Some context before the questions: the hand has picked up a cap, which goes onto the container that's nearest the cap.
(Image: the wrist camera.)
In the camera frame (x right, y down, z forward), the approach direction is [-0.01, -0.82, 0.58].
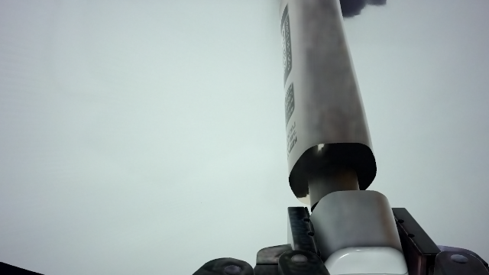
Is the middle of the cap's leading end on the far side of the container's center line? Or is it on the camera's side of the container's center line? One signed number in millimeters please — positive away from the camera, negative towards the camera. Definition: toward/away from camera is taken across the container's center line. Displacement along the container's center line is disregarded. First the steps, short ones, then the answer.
Leading end at x=348, y=235, container at x=336, y=208
Gap along the axis ≈ 7.9 mm
Pushed straight on, it lands at x=345, y=215
Its miss has a component of 7.3 px away from the camera
Scale that way ≈ 1.19 px/mm
Offset = 7.3 / 1.19 = 6.1 mm
So: 6.1
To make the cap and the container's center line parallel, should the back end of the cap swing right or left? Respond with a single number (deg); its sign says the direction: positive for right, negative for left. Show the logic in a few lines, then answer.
Leading end at x=348, y=235
10 mm back along its center line: x=353, y=259
If it were straight, that would be at x=352, y=263
The difference has a component of 1.3 px right
At about 3.01 px/mm, that's 1.3 / 3.01 = 0.4 mm
Its back end leans asin(0.4 / 10) = 2° that way, so its leading end points left
So: -2
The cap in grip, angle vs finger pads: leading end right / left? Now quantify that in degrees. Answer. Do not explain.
0 deg
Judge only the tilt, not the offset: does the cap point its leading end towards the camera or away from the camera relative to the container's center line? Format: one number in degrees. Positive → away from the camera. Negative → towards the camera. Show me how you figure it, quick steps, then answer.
If it were straight, the cap would be seen about 68° from end-on
It's seen about 52° from end-on
Its back end leans 68 - 52 = 16° towards the camera, so its leading end points away from the camera
So: 16
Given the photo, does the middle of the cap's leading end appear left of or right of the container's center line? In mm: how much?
Right, 2.8 mm
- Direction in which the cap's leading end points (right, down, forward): [0.01, -0.62, 0.78]
